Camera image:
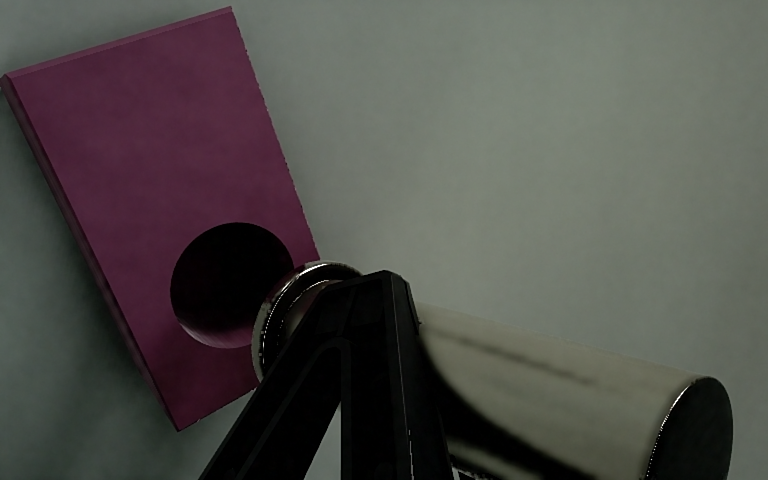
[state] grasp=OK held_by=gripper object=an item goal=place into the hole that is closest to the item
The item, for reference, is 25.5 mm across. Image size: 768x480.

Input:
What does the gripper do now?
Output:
Swing the item's back end 11 deg left, pivoting on its leading end. Shift the item 3.1 mm left and 1.5 mm up in the image. Then slide it straight in.
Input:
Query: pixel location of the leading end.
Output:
(315, 333)
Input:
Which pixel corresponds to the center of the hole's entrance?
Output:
(235, 286)
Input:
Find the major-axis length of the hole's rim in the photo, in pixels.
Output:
131
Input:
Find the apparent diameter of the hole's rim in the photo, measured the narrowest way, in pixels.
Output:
119
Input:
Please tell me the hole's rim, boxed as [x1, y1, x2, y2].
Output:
[170, 223, 295, 348]
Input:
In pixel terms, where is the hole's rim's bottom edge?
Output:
(238, 347)
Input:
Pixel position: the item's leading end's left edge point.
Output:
(249, 350)
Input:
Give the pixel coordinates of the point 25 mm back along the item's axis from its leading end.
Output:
(418, 371)
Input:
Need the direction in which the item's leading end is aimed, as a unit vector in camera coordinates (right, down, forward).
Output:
[-0.66, -0.12, 0.74]
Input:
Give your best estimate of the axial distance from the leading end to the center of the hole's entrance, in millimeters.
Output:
32.2
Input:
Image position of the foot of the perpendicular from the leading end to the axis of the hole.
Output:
(298, 328)
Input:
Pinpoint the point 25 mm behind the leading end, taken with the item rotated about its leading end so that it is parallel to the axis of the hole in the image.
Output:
(391, 383)
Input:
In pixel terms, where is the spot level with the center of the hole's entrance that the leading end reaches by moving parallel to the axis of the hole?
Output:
(250, 291)
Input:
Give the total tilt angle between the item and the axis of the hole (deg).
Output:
11
